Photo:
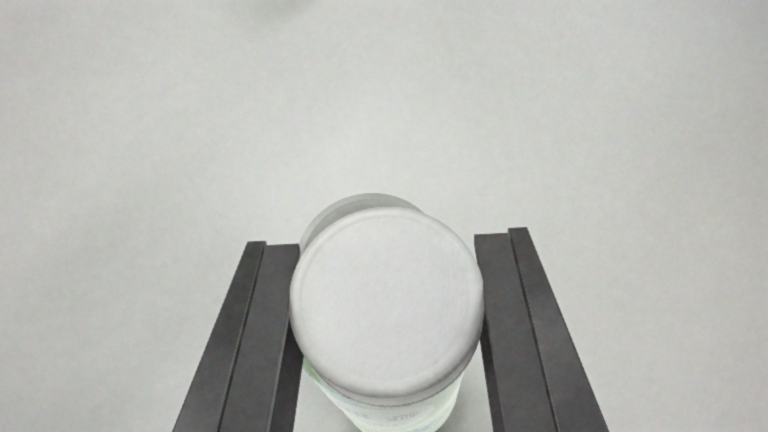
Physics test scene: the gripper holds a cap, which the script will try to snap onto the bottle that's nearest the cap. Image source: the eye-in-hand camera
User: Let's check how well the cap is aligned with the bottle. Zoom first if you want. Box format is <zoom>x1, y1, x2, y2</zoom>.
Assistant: <zoom>130, 52, 510, 432</zoom>
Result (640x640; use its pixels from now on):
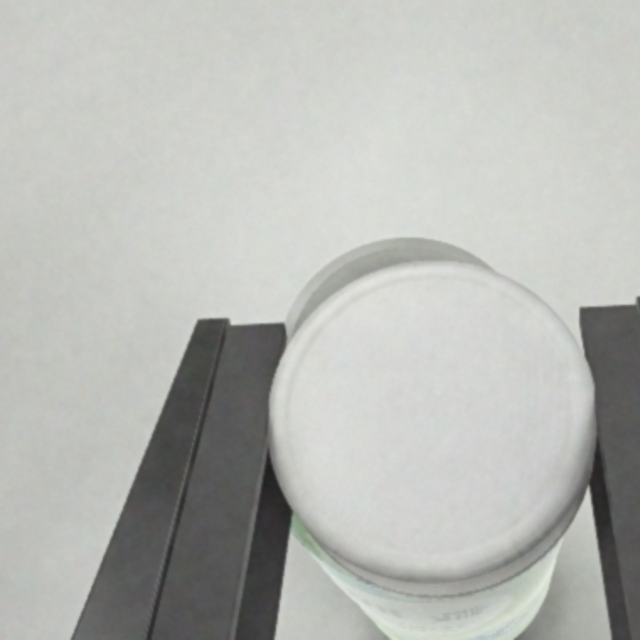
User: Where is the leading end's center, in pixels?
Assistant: (436, 436)
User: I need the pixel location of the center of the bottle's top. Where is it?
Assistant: (403, 352)
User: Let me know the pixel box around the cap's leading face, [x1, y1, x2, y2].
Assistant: [282, 292, 593, 597]
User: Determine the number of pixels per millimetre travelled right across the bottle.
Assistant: 7.4
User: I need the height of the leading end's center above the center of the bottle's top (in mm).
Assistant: 1.6 mm
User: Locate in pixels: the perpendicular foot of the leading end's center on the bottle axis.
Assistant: (402, 348)
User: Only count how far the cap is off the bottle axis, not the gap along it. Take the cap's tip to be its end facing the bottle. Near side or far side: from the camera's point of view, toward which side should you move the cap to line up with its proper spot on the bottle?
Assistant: Far side
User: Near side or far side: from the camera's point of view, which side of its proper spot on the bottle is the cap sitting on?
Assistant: Near side
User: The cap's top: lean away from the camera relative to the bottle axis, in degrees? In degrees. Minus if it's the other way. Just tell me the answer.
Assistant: -1
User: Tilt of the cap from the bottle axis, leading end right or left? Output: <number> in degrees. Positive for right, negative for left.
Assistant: 1
